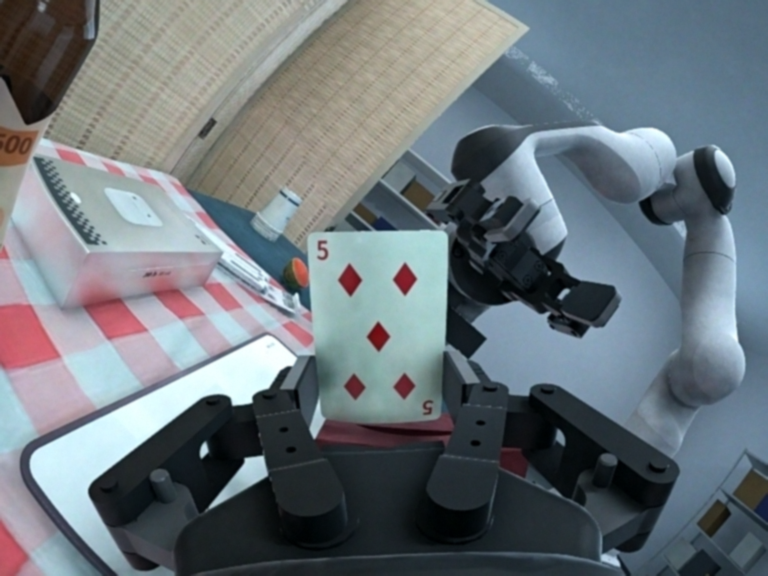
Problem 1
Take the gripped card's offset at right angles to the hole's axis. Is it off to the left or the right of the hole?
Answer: left

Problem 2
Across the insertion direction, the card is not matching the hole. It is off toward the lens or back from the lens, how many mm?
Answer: Toward the lens, 5 mm.

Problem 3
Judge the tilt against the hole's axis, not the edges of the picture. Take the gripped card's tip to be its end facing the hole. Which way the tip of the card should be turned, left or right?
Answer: It should be turned to the left.

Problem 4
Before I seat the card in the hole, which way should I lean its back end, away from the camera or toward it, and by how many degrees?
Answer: Away from the camera, by 14 degrees.

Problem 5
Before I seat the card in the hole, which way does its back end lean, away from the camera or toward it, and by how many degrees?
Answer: Toward the camera, by 14 degrees.
